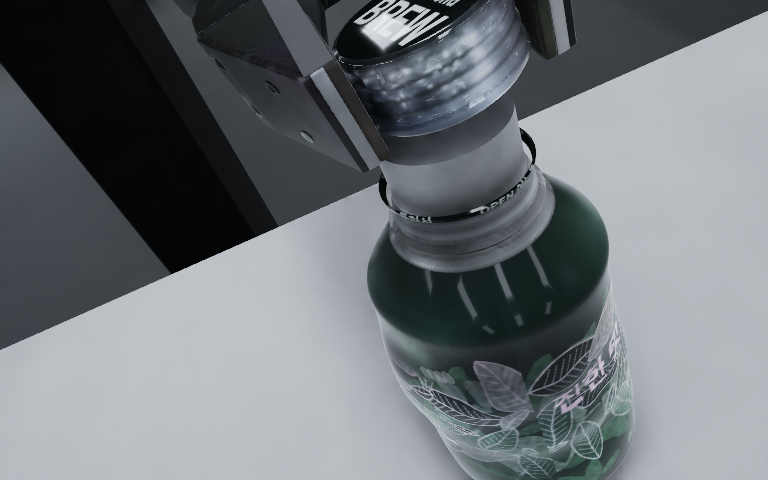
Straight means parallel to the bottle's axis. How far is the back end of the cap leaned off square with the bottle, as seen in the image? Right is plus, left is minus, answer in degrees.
-8°

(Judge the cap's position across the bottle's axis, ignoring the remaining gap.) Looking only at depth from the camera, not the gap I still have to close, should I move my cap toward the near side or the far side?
Toward the far side.

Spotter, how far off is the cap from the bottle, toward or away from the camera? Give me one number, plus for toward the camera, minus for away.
+1.3 mm

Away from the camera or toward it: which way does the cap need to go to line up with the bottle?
away

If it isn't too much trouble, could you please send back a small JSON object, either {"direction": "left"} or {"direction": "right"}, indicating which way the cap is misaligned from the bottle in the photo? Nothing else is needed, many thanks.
{"direction": "right"}

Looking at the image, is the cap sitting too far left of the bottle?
No

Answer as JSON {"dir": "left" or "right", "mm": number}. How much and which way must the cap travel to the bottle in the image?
{"dir": "left", "mm": 3.3}
